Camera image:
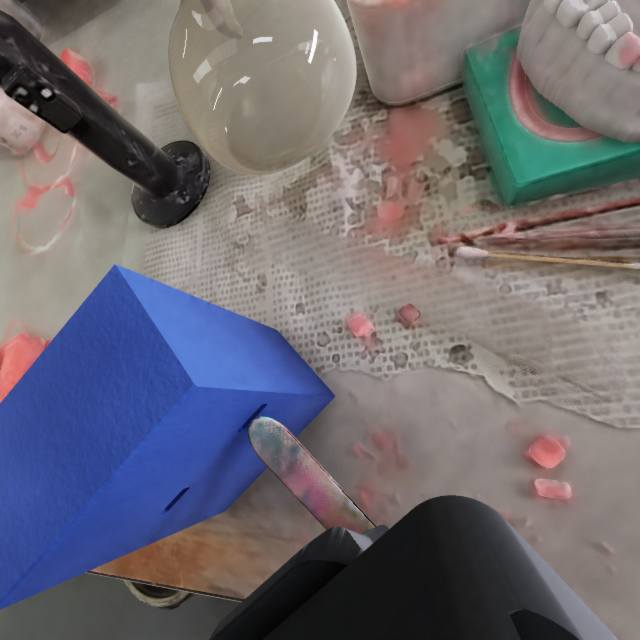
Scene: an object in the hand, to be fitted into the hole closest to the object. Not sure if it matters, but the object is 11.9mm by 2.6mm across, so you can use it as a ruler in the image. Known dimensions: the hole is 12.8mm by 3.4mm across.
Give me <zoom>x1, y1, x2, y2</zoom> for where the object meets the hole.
<zoom>190, 360, 370, 540</zoom>
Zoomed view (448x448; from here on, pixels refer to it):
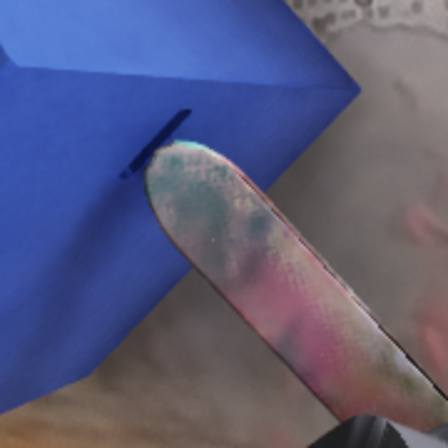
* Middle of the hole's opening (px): (154, 144)
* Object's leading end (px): (154, 150)
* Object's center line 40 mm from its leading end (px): (379, 392)
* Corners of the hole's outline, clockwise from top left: (180, 109), (194, 109), (129, 178), (113, 180)
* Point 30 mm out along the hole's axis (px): (300, 348)
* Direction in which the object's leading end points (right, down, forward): [-0.69, -0.72, 0.06]
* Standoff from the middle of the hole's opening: 1.6 mm
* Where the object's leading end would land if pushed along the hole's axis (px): (147, 140)
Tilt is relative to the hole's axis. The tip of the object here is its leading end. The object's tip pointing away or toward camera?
toward
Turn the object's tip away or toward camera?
away
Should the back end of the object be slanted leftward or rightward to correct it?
It should be slanted leftward.
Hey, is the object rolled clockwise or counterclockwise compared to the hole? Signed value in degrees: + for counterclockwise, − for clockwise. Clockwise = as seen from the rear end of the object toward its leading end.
-12
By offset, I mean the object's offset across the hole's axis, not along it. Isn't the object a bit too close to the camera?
Yes
